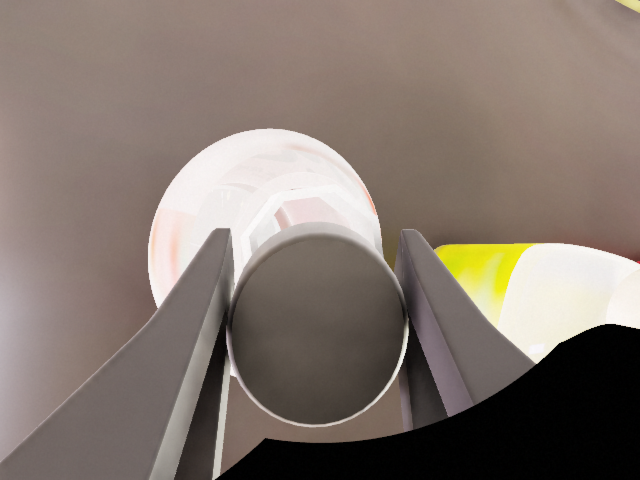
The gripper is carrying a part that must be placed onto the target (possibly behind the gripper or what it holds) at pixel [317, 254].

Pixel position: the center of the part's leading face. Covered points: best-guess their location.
(315, 311)
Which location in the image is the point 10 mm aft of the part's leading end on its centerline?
(316, 325)
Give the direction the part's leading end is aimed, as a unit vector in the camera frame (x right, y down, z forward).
[-0.04, -0.13, 0.99]
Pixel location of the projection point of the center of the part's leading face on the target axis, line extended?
(324, 254)
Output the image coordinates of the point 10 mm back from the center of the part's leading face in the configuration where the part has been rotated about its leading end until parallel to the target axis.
(328, 316)
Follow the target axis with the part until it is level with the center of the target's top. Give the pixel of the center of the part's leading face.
(308, 308)
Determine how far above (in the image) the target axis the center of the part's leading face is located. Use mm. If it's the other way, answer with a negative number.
-10
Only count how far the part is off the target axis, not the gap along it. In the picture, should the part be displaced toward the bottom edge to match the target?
No
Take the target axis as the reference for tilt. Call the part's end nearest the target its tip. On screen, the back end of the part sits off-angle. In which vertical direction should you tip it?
Up
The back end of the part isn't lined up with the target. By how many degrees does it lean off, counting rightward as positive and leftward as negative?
-11°
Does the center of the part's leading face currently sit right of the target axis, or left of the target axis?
left
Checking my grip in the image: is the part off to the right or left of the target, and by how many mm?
Left, 2 mm
